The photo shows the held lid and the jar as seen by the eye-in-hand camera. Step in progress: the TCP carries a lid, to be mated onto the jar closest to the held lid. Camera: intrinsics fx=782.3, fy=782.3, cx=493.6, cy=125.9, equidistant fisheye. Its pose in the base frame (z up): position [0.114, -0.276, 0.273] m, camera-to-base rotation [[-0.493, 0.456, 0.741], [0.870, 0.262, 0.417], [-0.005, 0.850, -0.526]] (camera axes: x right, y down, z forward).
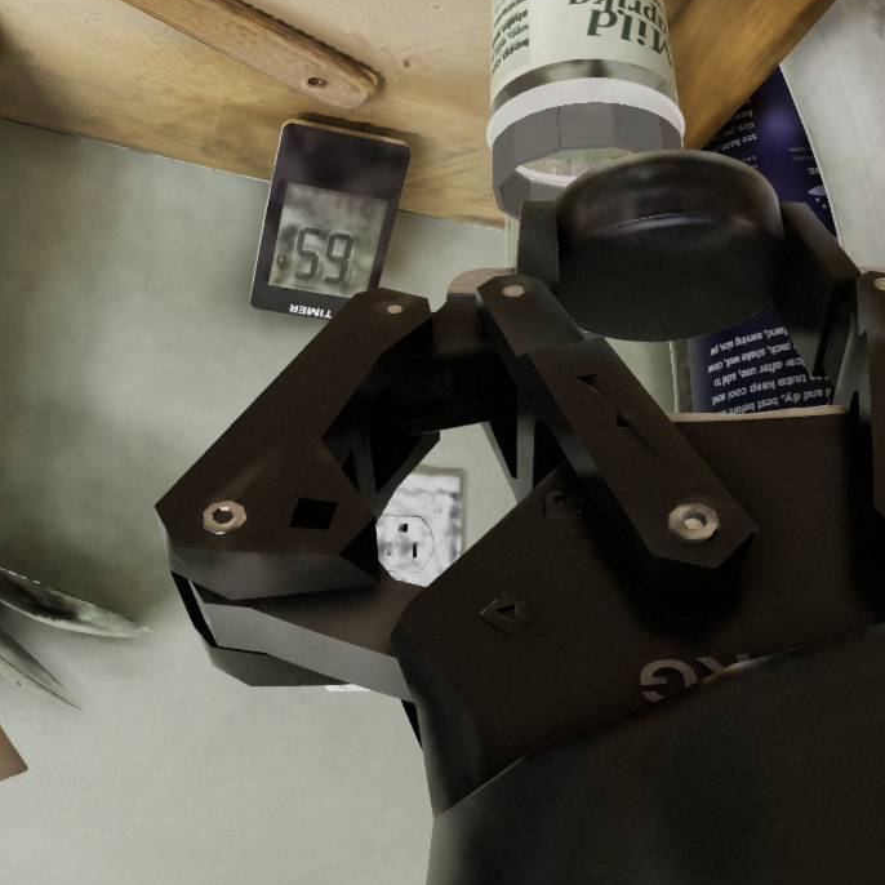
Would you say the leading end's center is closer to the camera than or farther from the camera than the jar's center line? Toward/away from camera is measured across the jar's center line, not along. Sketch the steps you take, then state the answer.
Leading end at (662, 225), jar at (589, 193)
Gap along the axis ≈ 12.5 mm
Pushed straight on, it lands at (657, 175)
Its miss has a component of 12.2 px closer to the camera
Scale that way ≈ 1.99 px/mm
Offset = 12.2 / 1.99 = 6.1 mm
=> closer
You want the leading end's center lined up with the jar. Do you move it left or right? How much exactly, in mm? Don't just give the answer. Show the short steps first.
Leading end at (662, 225), jar at (589, 193)
Gap along the axis ≈ 12.5 mm
Pushed straight on, it lands at (657, 175)
Its miss has a component of 69.2 px right
Scale that way ≈ 4.36 px/mm
Offset = 69.2 / 4.36 = 15.9 mm
=> left, 15.9 mm
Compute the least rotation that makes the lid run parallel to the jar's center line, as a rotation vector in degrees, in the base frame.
[-7, 9, 0]
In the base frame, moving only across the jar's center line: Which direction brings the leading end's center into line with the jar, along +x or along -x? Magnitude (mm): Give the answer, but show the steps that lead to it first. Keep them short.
Move right ≈ -15.9 mm, along [-0.64, 0.77, 0.00]
Move farther from the camera ≈ 6.1 mm, along [0.77, 0.64, 0.00]
x: -15.9 × -0.64 + 6.1 × 0.77 = 14.9 mm
=> +x, 14.9 mm
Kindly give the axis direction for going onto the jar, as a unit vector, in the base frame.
[0.00, 0.00, -1.00]
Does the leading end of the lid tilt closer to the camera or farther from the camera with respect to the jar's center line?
farther
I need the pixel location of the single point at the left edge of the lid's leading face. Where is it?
(545, 235)
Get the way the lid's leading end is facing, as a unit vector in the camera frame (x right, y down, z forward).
[0.04, -0.73, 0.68]
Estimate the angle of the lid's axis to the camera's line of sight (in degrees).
55°
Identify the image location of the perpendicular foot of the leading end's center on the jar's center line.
(592, 242)
